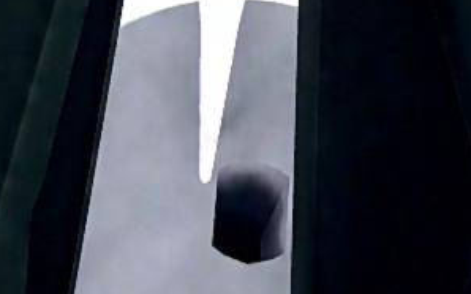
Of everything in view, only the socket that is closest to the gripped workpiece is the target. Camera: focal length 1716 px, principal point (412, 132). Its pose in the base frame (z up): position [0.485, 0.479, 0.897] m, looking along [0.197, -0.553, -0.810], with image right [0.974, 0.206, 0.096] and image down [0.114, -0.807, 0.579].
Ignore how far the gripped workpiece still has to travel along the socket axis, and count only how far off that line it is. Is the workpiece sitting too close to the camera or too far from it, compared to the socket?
Too far
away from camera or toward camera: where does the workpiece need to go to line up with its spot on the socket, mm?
toward camera, 3.2 mm
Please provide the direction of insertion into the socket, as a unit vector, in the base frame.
[0.00, -0.84, -0.54]
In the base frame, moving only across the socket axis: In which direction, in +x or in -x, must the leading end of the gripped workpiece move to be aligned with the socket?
+x
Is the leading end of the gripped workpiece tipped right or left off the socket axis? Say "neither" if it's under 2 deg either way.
right
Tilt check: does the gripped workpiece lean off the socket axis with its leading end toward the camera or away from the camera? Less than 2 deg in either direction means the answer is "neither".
toward
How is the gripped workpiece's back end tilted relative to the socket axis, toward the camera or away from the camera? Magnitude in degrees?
away, 11 deg
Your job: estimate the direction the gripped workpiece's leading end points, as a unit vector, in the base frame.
[0.08, -0.94, -0.34]
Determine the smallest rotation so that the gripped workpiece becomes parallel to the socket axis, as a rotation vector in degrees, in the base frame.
[13, 2, -4]
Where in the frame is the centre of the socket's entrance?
(251, 211)
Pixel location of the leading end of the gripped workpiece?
(206, 156)
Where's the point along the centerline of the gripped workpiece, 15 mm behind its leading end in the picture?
(215, 58)
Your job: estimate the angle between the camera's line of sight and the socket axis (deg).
20 deg
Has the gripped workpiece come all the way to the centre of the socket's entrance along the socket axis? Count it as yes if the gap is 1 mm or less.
yes
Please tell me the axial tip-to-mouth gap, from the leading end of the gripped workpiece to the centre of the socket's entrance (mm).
0.9 mm
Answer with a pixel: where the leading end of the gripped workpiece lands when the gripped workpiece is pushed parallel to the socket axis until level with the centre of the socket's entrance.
(205, 159)
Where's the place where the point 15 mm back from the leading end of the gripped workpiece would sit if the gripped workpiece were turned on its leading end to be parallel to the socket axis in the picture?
(227, 94)
